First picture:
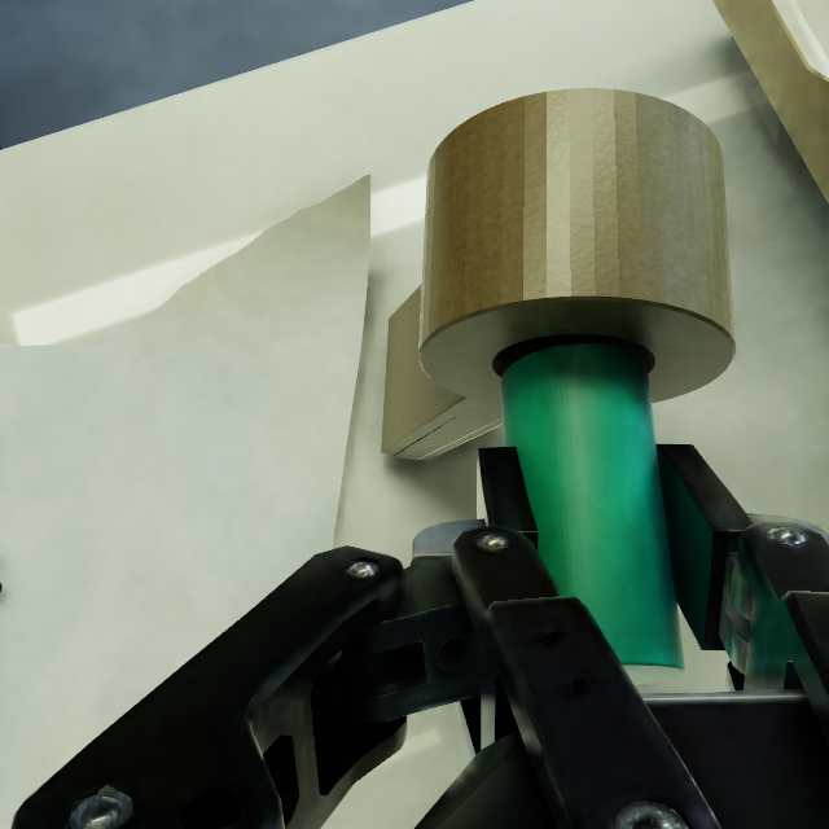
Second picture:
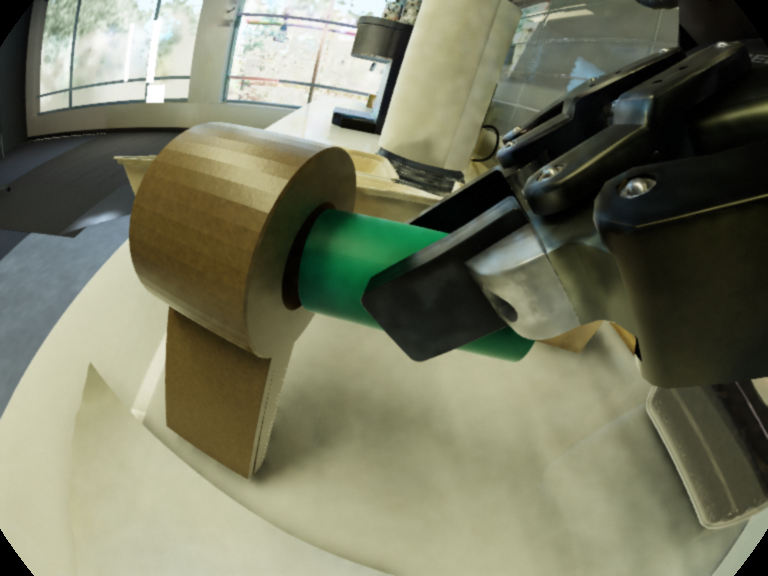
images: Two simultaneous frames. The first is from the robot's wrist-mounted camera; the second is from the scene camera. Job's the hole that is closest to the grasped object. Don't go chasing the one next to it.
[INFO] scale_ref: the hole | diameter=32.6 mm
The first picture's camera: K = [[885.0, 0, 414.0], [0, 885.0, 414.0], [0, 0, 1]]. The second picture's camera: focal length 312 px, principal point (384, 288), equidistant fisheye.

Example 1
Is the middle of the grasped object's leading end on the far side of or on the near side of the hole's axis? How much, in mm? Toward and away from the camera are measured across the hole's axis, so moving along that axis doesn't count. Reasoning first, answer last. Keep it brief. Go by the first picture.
The first picture: leading end at (572, 377), hole at (572, 365)
The second picture: leading end at (320, 259), hole at (312, 257)
Let g be the gap along the axis, d the offset away from the first picture's camera, and s the offset to the right in the first picture
s ≈ 0.0 mm
In the first picture it looks 2.4 mm out along the axis: 0.93 g + 0.36 d = 2.4
In the second picture it looks 0.0 mm across the axis (down is positive): 0.73 d - 0.69 s = 0.0
Solving: g = 2.6 mm, d = 0.0 mm
Answer: 0.0 mm
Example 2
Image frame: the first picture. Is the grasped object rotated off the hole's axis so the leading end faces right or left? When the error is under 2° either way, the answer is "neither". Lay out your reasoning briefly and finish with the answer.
Leading end at (572, 377)
30 mm back along its center line: (587, 519)
If it were straight, that would be at (574, 524)
The difference has a component of 12.7 px right
At about 5.36 px/mm, that's 12.7 / 5.36 = 2.4 mm
Its rear end leans asin(2.4 / 30) = 5° that way, so its leading end points left
Answer: Left
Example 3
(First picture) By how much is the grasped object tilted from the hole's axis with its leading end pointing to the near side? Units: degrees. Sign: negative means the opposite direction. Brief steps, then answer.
If it were straight, the grasped object would be seen about 70° from end-on
It's seen about 64° from end-on
Its rear end leans 70 - 64 = 6° to the near side, so its leading end points to the far side
Answer: -6
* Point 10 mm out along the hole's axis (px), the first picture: (572, 412)
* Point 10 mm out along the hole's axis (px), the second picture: (343, 269)
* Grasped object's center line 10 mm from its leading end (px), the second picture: (353, 267)
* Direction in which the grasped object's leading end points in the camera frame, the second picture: [-0.97, -0.24, 0.11]
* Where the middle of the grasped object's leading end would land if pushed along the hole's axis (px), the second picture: (312, 256)
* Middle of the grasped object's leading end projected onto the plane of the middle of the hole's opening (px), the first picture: (572, 365)
